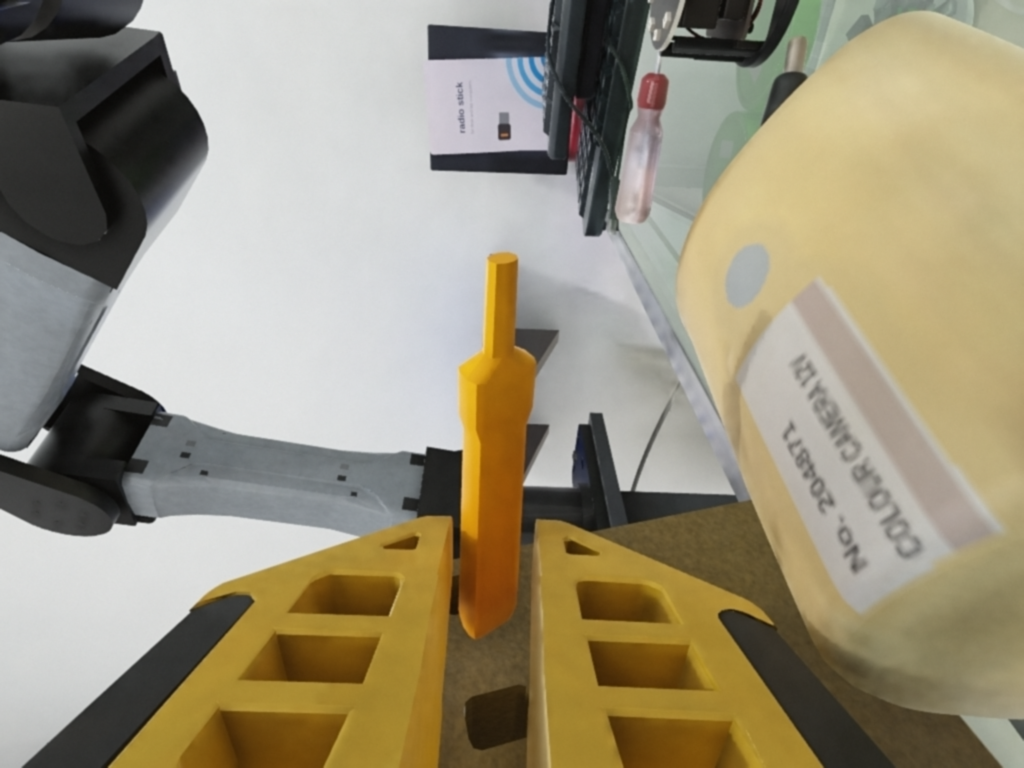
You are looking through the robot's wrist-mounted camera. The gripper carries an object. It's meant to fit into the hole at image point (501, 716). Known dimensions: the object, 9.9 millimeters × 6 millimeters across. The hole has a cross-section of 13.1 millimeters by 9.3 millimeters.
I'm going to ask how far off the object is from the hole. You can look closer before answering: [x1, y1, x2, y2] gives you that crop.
[260, 338, 690, 768]
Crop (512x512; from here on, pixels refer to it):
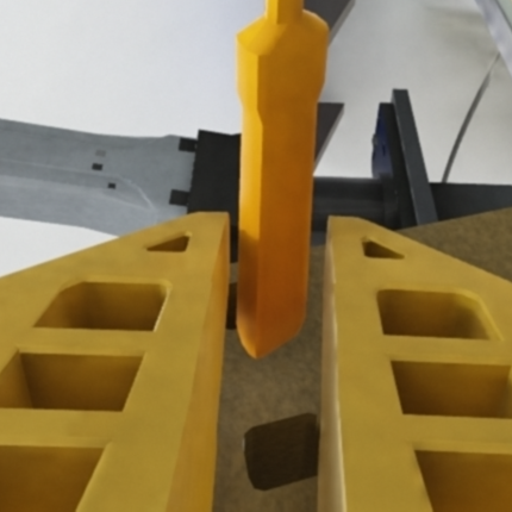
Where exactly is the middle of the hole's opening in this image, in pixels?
(287, 450)
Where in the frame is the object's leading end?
(270, 333)
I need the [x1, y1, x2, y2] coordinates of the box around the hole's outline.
[239, 409, 336, 494]
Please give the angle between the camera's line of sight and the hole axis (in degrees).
22.5°
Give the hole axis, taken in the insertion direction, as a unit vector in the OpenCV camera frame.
[-0.05, 0.80, 0.60]
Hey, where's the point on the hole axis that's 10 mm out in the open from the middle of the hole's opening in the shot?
(289, 419)
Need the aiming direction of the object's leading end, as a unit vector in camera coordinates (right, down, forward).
[-0.05, 0.80, 0.60]
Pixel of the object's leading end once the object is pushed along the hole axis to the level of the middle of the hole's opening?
(268, 388)
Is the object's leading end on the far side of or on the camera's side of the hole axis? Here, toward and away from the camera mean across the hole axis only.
Far side
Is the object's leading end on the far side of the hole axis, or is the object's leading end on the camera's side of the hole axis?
Far side
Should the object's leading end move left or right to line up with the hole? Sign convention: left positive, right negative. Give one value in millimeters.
-3.5
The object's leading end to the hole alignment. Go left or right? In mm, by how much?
Right, 3.5 mm
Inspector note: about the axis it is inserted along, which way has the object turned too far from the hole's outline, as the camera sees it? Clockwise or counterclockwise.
counterclockwise
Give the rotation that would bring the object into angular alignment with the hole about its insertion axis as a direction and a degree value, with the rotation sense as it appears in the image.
clockwise 21.1 deg
